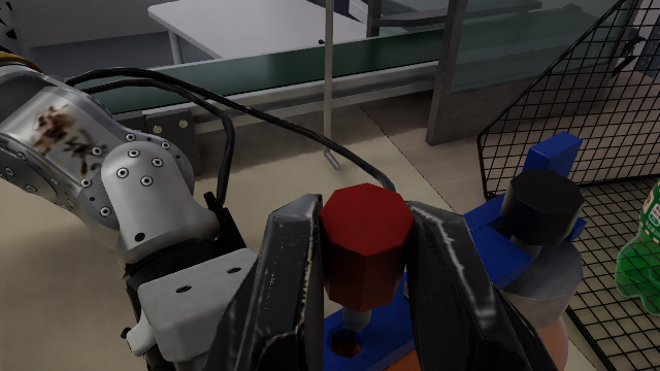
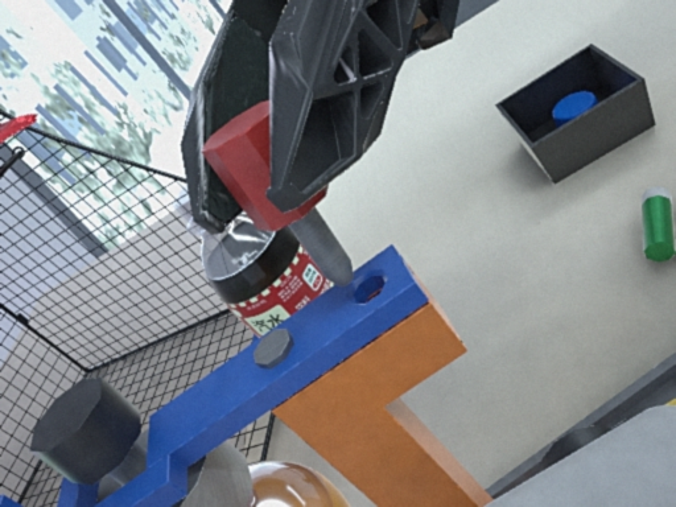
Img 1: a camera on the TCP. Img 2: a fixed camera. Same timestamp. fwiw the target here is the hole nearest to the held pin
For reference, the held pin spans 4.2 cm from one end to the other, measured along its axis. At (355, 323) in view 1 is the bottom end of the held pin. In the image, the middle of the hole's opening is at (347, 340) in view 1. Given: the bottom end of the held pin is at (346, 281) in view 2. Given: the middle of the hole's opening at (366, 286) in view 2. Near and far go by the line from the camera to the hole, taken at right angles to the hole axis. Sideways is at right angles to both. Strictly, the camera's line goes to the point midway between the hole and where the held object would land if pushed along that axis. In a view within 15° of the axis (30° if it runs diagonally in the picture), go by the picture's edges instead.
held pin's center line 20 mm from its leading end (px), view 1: (360, 280)
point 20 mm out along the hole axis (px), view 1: (350, 290)
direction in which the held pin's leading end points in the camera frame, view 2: [0.51, 0.75, 0.42]
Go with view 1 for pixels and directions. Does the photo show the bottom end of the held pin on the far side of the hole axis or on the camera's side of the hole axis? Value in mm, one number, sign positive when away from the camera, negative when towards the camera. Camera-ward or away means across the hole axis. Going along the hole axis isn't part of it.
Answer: +2.0
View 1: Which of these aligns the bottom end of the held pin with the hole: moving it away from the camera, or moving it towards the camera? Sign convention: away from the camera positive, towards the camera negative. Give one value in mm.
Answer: -2.0
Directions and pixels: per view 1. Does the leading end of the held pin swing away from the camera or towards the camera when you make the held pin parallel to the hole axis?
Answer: towards
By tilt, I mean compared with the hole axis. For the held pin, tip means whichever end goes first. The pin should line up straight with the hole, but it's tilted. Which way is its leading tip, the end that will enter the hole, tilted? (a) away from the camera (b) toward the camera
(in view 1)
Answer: a
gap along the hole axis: 4.6 mm
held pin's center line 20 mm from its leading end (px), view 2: (298, 211)
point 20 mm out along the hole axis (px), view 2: (316, 226)
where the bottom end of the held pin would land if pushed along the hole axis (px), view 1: (354, 334)
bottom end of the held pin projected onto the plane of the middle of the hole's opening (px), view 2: (357, 294)
